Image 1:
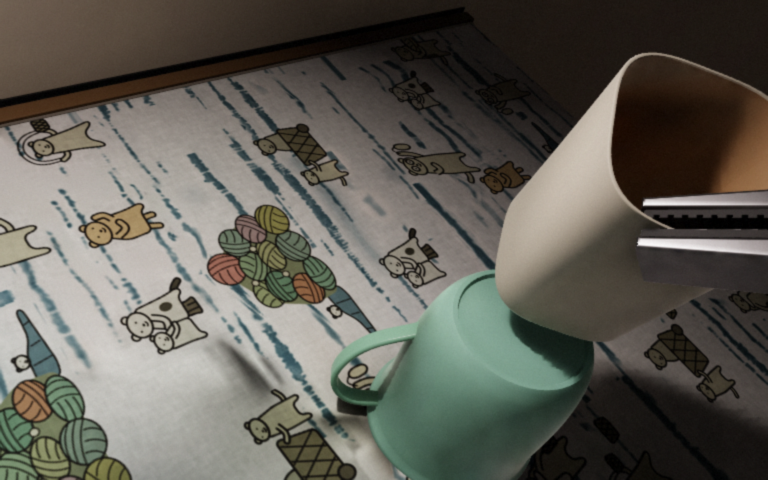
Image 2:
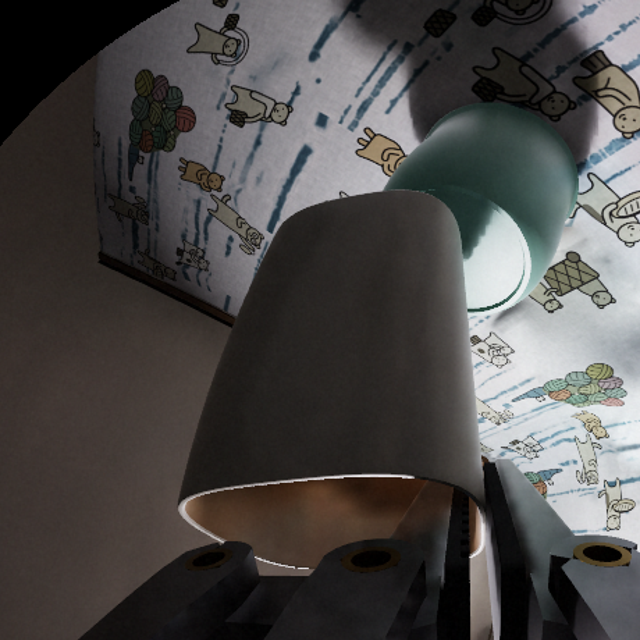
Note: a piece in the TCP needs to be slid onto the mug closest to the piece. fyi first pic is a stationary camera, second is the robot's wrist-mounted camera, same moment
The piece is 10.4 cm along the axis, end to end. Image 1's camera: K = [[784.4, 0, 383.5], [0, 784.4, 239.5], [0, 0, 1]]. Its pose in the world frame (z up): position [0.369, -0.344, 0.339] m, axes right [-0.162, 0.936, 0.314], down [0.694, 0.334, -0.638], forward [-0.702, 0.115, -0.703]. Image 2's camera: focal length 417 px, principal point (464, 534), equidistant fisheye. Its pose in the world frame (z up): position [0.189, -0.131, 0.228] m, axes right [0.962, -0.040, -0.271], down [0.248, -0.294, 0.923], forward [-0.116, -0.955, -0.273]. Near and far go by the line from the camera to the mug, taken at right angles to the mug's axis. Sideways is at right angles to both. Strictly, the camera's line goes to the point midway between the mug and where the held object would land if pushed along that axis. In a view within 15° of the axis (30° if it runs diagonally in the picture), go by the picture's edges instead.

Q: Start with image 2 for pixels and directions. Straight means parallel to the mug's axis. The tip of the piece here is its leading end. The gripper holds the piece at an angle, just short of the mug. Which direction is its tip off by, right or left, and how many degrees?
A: Left, 15 degrees
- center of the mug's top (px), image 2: (451, 256)
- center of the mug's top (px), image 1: (524, 326)
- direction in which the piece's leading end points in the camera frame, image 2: [-0.04, -0.96, 0.29]
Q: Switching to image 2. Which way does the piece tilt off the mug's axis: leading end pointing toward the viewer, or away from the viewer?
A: away
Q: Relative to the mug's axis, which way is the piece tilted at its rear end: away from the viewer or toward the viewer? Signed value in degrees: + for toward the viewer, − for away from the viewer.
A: 9
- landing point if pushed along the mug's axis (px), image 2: (394, 235)
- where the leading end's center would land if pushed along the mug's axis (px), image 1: (543, 294)
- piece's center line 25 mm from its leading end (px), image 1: (592, 243)
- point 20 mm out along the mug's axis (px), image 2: (435, 285)
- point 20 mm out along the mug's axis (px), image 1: (544, 300)
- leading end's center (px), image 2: (372, 266)
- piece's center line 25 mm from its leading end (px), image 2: (365, 309)
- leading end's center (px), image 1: (565, 265)
